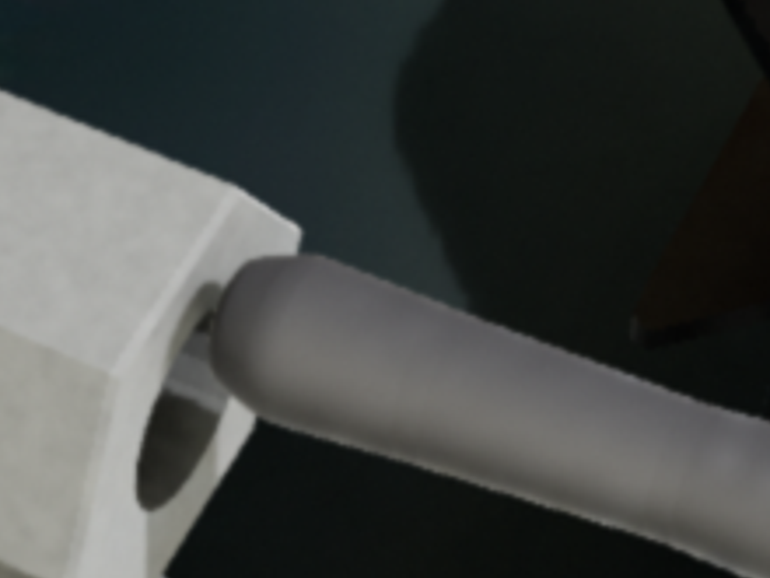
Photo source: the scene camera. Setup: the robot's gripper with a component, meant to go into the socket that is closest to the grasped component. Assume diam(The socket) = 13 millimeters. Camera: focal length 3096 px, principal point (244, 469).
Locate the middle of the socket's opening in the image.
(191, 404)

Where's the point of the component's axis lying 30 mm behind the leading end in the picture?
(745, 494)

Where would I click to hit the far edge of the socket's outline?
(222, 416)

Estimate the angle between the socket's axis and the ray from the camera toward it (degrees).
73°

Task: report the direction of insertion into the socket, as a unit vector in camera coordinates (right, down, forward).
[-0.88, -0.38, 0.27]

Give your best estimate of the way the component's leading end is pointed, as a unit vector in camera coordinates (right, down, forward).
[-0.89, -0.32, 0.32]

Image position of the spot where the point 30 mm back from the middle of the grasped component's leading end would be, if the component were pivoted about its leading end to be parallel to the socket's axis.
(736, 530)

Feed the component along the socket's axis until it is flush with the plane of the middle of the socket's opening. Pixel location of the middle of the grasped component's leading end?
(192, 302)

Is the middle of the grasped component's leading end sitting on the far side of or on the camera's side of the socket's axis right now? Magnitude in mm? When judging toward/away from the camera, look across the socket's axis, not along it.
Camera's side, 7 mm

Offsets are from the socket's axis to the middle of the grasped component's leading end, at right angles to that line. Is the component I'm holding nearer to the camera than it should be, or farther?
It's nearer than it should be.

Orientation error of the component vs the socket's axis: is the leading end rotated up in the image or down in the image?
Down
